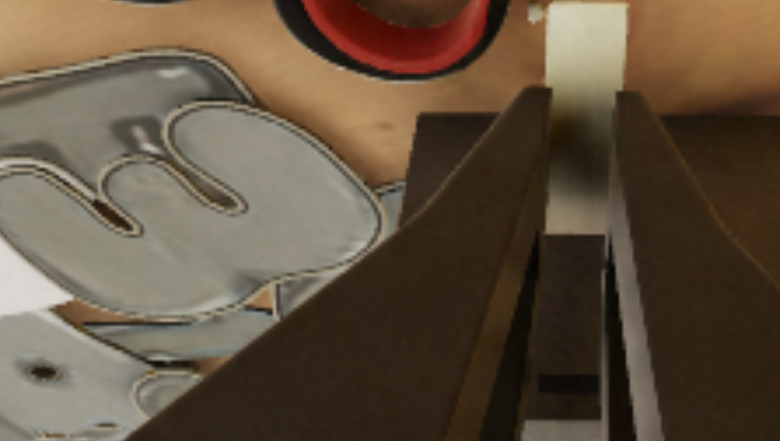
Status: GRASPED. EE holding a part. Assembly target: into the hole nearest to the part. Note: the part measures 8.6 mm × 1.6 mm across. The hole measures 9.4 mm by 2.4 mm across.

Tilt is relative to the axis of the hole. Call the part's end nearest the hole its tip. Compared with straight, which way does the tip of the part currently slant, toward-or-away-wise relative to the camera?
Toward the camera

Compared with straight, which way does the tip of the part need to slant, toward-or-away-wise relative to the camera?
Away from the camera

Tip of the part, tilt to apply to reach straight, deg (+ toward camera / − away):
-15°

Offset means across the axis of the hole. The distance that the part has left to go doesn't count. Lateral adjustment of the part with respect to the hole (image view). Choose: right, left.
Left

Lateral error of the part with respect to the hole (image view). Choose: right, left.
Right

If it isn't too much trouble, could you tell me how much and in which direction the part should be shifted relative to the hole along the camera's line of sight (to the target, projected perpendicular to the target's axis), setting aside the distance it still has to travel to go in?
8.4 mm toward the camera

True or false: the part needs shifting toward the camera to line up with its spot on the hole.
True

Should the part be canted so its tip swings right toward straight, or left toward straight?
Right

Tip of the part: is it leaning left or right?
Left.
